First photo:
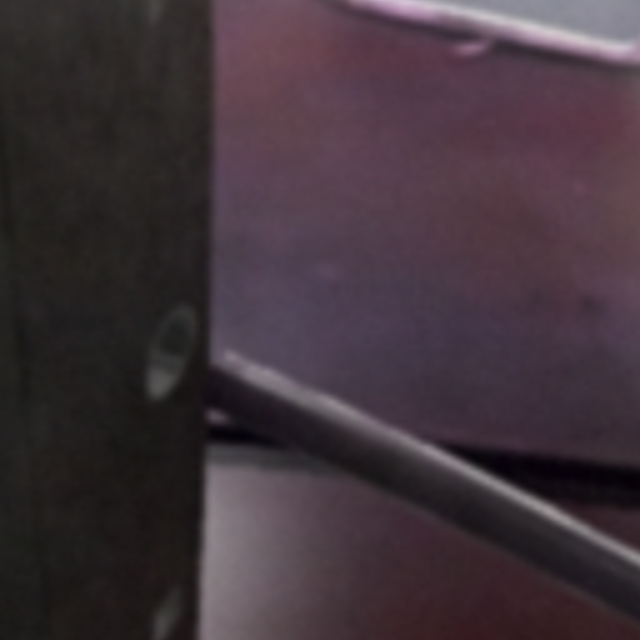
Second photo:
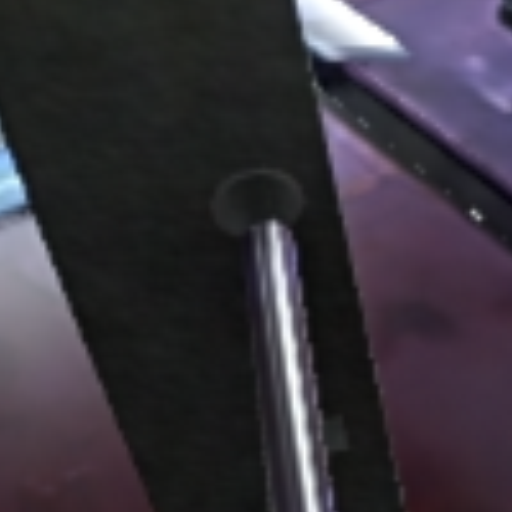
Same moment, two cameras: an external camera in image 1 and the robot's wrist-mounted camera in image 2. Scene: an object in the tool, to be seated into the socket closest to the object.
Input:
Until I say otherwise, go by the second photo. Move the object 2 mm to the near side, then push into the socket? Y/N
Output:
No. Swing the object's back end 3.9 degrees to the near side, pivoting on its leading end. Then make that move, and slide it straight in.

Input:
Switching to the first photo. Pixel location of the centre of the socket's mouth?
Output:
(170, 354)

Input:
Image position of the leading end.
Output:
(214, 380)

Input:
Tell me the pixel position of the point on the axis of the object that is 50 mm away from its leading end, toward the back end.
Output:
(551, 537)

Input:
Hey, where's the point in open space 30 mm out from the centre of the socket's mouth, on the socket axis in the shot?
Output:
(373, 427)

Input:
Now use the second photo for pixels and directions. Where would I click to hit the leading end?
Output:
(266, 240)

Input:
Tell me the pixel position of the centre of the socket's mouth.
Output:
(258, 204)

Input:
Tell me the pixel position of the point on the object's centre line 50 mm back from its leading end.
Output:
(312, 503)

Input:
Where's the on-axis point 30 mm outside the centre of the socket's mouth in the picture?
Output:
(284, 333)

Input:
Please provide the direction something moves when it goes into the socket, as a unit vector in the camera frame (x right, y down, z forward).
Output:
[-0.12, -0.54, 0.83]

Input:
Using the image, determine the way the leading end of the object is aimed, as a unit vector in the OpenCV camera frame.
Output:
[-0.11, -0.60, 0.79]

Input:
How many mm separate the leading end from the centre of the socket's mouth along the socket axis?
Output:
7 mm

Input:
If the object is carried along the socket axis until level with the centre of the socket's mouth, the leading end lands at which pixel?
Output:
(261, 214)

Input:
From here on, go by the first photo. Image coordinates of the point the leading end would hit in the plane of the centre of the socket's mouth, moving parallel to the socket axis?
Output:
(171, 364)

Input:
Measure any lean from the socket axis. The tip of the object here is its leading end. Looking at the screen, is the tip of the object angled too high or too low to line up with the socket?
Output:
Too high

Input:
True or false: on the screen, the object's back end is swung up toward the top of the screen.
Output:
False
